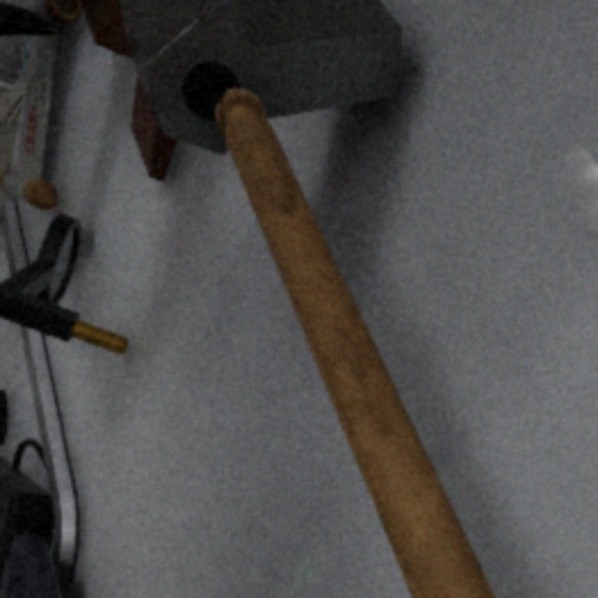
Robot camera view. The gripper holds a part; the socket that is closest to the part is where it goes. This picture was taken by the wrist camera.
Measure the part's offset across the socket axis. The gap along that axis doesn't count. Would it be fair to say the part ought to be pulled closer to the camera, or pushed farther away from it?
pushed
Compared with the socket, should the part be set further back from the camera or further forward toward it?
Further back
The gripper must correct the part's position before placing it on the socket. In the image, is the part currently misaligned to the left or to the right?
To the right
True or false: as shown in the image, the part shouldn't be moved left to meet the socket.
False
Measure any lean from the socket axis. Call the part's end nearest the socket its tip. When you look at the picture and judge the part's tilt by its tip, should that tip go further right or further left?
The tip should go further left.
